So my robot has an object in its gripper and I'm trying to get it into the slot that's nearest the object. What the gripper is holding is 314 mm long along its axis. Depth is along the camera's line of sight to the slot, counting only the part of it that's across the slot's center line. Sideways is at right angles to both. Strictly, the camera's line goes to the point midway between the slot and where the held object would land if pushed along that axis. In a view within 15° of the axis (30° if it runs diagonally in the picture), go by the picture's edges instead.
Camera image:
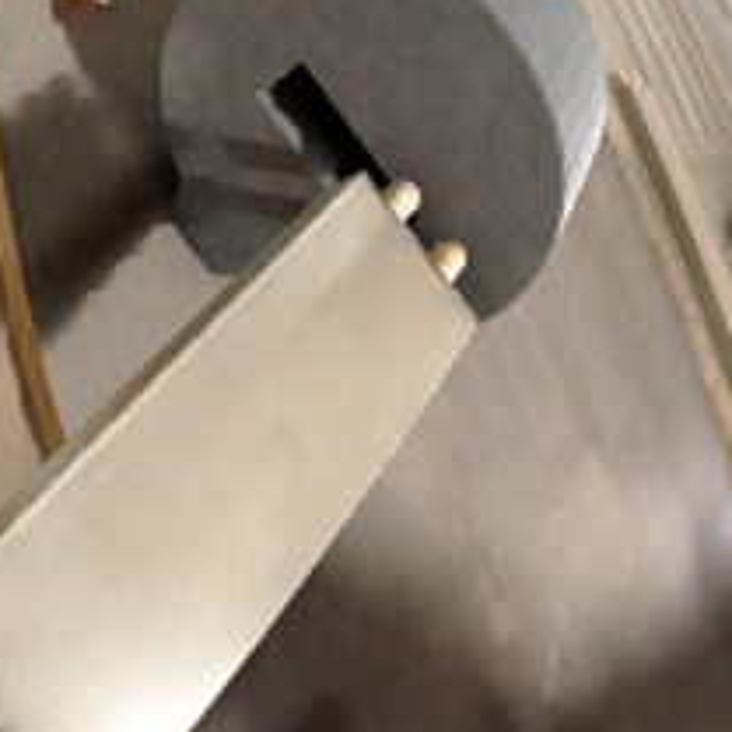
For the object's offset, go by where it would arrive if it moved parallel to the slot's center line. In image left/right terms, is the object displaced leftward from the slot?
No

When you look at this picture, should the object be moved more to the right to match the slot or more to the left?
left

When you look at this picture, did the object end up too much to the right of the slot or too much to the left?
right

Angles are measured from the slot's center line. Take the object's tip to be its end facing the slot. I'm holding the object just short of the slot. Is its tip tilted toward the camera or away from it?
Toward the camera.

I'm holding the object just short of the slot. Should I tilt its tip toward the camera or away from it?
Away from the camera.
